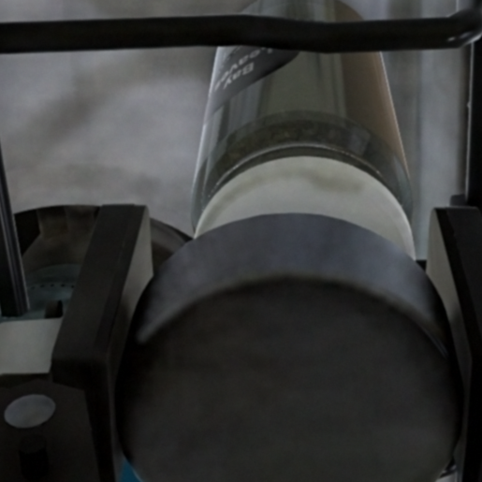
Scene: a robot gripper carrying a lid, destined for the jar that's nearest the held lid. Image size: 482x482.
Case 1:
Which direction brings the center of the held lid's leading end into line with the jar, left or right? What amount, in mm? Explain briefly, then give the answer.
Leading end at (290, 349), jar at (303, 270)
Gap along the axis ≈ 37.0 mm
Pushed straight on, it lands at (289, 210)
Its miss has a component of 13.4 px left
Scale that way ≈ 5.82 px/mm
Offset = 13.4 / 5.82 = 2.3 mm
Answer: 2.3 mm right

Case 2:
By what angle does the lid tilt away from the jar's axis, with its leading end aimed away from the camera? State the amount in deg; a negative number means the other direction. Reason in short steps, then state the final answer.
If it were straight, the lid would be seen about 38° from end-on
It's seen about 38° from end-on
Its back end leans 38 - 38 = 0°
Answer: 0

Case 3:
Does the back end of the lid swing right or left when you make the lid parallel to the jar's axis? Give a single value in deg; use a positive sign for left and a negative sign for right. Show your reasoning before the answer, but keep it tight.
Leading end at (290, 349)
10 mm back along its center line: (290, 398)
If it were straight, that would be at (291, 399)
The difference has a component of 1.4 px left
At about 7.88 px/mm, that's 1.4 / 7.88 = 0.2 mm
Its back end leans asin(0.2 / 10) = 1° that way, so its leading end points right
Answer: -1

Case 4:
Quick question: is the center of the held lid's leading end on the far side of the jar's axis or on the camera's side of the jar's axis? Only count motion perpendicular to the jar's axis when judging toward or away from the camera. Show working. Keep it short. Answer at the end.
Leading end at (290, 349), jar at (303, 270)
Gap along the axis ≈ 37.0 mm
Pushed straight on, it lands at (289, 210)
Its miss has a component of 60.5 px towards the camera
Scale that way ≈ 4.97 px/mm
Offset = 60.5 / 4.97 = 12.2 mm
Answer: Camera's side
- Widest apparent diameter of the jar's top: 223 px
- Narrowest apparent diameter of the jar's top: 187 px
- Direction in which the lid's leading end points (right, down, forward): [-0.02, -0.40, 0.91]
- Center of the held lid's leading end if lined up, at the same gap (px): (309, 418)
